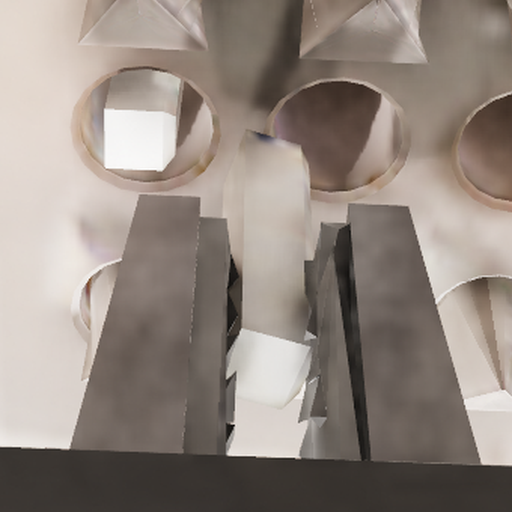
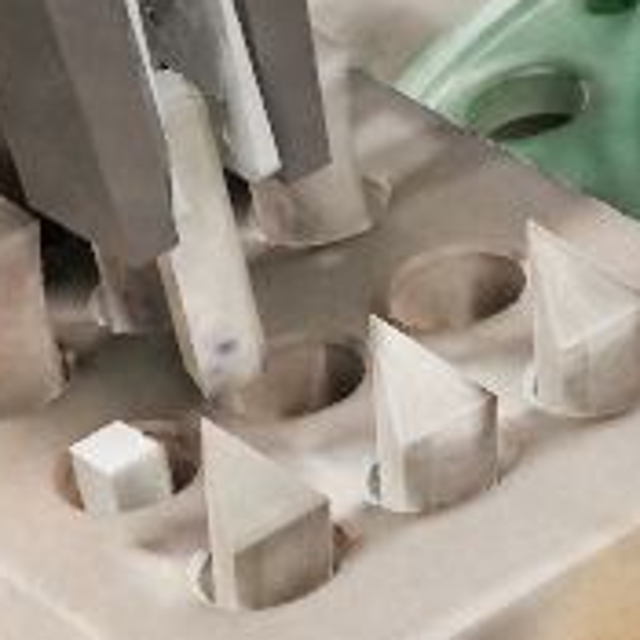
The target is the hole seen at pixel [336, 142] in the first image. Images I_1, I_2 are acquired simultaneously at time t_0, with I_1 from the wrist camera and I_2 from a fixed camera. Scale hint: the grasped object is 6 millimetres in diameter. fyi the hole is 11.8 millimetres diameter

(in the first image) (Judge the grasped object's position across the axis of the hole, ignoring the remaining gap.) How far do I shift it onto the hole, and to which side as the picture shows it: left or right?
6.1 mm to the right

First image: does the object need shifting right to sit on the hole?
yes

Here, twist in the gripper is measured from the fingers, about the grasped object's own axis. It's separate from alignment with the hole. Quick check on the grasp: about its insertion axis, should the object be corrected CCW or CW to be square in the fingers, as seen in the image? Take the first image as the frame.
CCW
